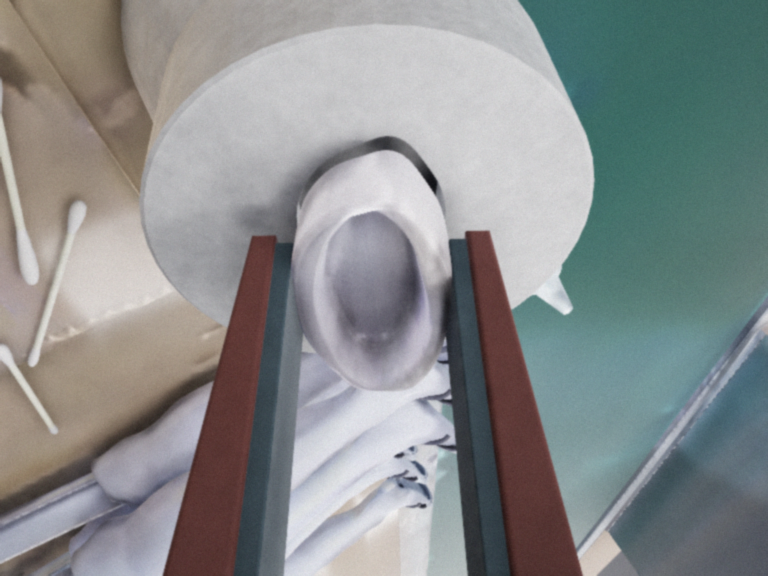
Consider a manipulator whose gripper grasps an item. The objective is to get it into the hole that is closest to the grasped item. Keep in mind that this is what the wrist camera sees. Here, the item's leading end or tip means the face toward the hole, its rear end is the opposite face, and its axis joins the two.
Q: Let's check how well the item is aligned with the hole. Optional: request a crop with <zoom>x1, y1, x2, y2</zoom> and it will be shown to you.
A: <zoom>190, 80, 550, 440</zoom>
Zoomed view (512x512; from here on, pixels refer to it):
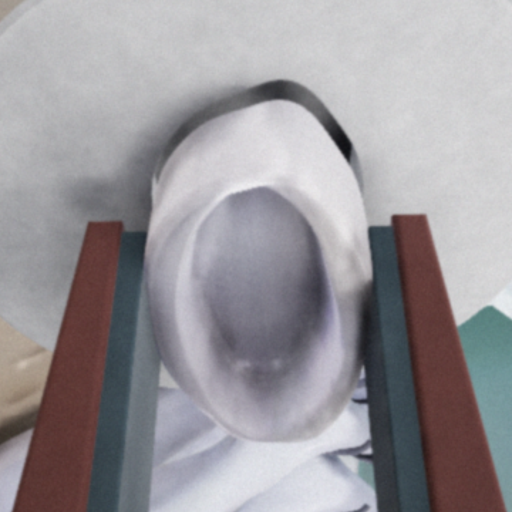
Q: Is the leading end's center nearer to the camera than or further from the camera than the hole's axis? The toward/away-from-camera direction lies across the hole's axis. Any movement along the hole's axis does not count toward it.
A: Nearer
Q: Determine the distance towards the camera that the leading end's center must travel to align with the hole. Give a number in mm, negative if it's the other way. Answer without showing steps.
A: -2.0
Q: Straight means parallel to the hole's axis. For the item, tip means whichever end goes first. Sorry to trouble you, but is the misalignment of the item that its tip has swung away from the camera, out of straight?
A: Yes
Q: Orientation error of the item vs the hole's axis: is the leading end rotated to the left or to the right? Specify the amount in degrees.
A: Right, 5°
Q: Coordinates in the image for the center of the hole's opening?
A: (259, 220)
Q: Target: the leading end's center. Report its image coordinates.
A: (260, 241)
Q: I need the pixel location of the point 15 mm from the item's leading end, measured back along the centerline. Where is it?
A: (260, 326)
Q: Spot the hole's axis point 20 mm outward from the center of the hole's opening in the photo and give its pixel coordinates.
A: (272, 333)
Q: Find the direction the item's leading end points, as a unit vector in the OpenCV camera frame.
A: [-0.01, -0.75, 0.66]
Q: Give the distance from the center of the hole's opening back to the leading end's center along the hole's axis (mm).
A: 5.7 mm
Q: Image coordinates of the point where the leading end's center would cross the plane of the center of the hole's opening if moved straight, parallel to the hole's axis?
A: (256, 211)
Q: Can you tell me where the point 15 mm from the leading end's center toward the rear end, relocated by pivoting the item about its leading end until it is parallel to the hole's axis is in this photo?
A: (269, 328)
